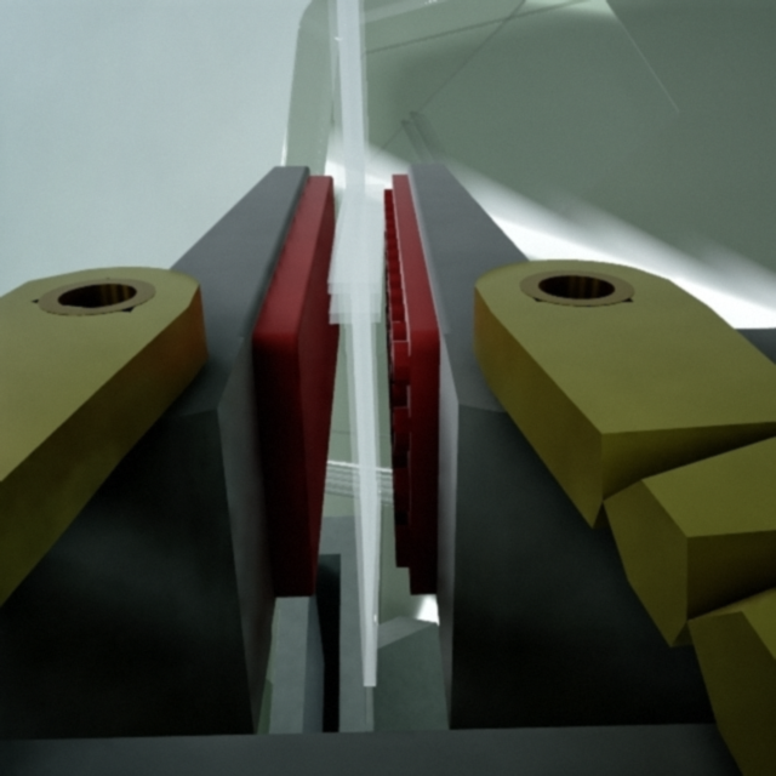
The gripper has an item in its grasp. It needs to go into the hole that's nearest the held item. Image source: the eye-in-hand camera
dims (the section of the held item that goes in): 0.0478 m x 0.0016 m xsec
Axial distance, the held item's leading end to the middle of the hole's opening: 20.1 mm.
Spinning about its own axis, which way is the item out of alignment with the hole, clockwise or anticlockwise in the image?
It's out clockwise.
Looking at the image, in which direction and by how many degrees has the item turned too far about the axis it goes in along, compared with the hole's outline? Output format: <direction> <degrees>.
clockwise 2
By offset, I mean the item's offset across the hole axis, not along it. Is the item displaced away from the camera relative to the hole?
Yes
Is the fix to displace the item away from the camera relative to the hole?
No
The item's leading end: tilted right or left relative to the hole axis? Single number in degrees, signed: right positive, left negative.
-1
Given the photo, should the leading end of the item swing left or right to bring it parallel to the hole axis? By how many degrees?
Right, 1°
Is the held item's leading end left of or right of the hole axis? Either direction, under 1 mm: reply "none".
Right
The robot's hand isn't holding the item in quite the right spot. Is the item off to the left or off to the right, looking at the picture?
It's off to the right.
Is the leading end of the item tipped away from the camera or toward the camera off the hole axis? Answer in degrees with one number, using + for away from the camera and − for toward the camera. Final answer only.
-11
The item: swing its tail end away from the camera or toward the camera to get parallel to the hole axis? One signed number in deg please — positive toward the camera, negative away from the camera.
11
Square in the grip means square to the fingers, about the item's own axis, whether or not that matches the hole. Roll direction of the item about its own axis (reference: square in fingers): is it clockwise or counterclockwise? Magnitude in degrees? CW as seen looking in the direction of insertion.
Clockwise, 1°
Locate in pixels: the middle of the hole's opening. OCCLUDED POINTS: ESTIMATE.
[322, 669]
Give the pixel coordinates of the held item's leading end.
[374, 577]
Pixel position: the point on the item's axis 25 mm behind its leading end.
[368, 442]
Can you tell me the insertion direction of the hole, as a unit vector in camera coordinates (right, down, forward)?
[0.03, 0.80, 0.60]
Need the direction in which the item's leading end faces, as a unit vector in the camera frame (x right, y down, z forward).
[0.03, 0.90, 0.44]
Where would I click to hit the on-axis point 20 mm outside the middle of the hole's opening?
[312, 594]
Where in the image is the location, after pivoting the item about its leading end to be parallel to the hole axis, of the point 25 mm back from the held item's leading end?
[367, 462]
